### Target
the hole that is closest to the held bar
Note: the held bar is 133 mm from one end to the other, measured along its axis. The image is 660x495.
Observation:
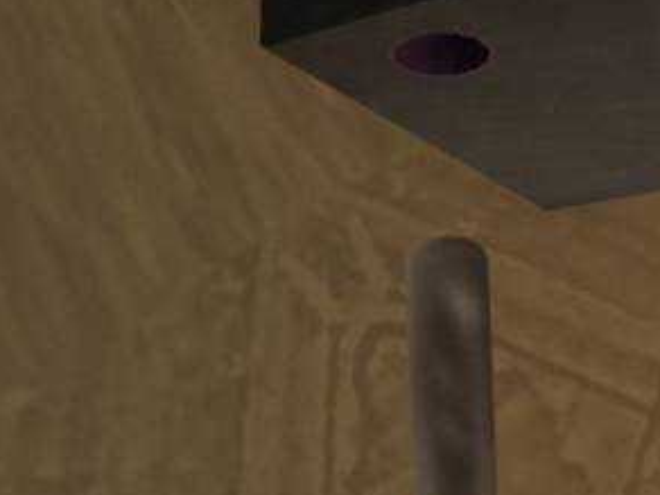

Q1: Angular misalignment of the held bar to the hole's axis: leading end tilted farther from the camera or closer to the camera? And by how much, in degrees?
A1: 12° closer
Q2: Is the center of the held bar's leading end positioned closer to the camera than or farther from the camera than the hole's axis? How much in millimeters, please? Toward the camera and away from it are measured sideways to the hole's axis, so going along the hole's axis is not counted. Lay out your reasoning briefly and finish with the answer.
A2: Leading end at [444, 235], hole at [442, 55]
Gap along the axis ≈ 27.0 mm
Pushed straight in, it lands at [439, 62]
Its miss has a component of 7.1 px farther from the camera
Scale that way ≈ 2.91 px/mm
Offset = 7.1 / 2.91 = 2.4 mm
Final answer: 2.4 mm farther
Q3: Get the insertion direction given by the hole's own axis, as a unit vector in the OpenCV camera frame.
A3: [-0.05, -0.97, 0.24]
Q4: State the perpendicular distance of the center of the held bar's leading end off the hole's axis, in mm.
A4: 2.5
